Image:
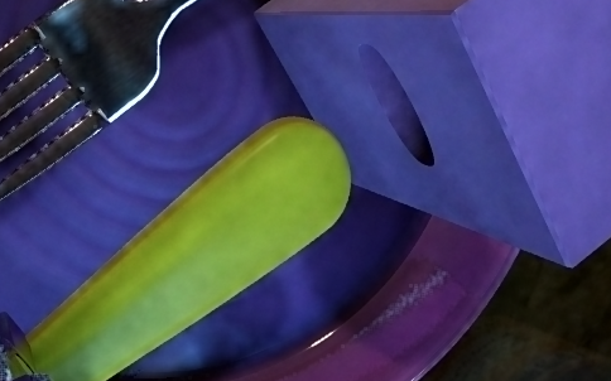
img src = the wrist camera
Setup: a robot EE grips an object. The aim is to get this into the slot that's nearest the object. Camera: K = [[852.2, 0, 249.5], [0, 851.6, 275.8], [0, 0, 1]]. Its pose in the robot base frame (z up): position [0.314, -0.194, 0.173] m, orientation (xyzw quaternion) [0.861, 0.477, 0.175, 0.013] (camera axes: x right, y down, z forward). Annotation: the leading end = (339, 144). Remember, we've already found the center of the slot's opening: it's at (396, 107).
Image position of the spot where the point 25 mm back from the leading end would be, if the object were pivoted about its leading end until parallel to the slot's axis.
(231, 226)

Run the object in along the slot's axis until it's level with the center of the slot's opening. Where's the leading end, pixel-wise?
(397, 101)

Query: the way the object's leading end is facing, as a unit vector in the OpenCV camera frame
[0.78, -0.61, 0.11]

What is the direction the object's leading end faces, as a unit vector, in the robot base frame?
[-0.08, 1.00, 0.00]

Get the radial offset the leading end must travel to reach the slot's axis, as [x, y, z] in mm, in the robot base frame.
[1.2, 0.1, -1.6]

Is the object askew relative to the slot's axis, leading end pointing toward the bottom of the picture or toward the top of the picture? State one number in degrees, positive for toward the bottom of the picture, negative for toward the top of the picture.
-1

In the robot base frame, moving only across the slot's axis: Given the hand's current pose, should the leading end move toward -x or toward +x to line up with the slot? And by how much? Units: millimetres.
+x, 1.2 mm

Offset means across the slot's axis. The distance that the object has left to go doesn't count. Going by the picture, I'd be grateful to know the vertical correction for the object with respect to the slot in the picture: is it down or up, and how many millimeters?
Down, 0.8 mm

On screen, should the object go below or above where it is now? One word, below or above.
below

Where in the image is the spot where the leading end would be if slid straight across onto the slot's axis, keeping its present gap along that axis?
(339, 150)

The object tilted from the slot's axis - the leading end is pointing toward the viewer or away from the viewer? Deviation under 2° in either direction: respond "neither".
neither

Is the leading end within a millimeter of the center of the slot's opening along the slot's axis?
No

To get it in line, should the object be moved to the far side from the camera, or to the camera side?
To the far side from the camera, 1.8 mm.

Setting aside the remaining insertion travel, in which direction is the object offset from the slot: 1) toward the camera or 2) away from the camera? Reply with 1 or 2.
1
